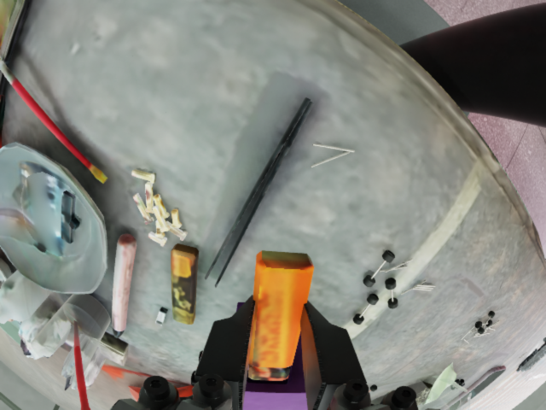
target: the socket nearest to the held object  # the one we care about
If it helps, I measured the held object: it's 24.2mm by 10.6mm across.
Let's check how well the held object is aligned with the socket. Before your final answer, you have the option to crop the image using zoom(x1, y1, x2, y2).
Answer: zoom(210, 250, 370, 410)
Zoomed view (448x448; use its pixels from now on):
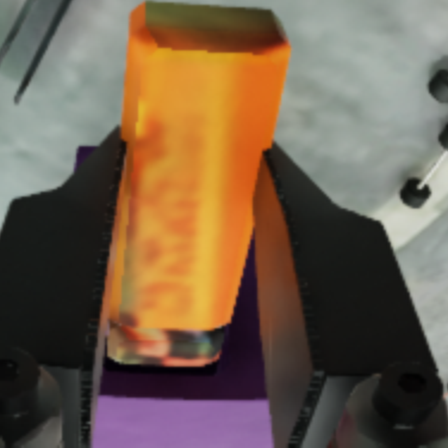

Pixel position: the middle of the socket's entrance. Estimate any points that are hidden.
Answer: [163, 345]

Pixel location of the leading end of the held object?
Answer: [161, 350]

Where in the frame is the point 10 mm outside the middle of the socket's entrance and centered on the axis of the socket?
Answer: [165, 323]

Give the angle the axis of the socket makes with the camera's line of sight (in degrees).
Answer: 29

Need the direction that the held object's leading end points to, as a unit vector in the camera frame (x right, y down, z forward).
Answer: [-0.10, 0.96, 0.27]

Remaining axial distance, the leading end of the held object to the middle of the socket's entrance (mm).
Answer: 1.6 mm

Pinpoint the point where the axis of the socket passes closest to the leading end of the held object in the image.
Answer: [163, 341]

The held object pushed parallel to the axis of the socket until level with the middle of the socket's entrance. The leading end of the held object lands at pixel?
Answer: [161, 354]

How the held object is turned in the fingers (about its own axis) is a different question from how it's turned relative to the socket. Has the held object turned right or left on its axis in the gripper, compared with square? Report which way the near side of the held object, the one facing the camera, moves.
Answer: Right

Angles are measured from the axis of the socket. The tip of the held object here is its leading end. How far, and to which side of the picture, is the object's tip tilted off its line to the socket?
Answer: 2° to the left

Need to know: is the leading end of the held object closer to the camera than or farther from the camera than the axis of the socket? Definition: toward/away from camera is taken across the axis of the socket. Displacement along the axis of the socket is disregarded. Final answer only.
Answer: Closer

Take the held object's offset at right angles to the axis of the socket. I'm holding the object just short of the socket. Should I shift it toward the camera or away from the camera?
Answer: I should shift it away from the camera.

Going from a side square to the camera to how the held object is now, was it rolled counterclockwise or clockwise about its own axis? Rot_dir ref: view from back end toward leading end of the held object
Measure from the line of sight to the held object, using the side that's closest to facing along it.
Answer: Counterclockwise

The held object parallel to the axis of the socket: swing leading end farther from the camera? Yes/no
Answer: Yes

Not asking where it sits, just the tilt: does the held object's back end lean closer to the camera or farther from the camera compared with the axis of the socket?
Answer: Farther

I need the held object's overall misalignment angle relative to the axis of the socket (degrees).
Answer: 7
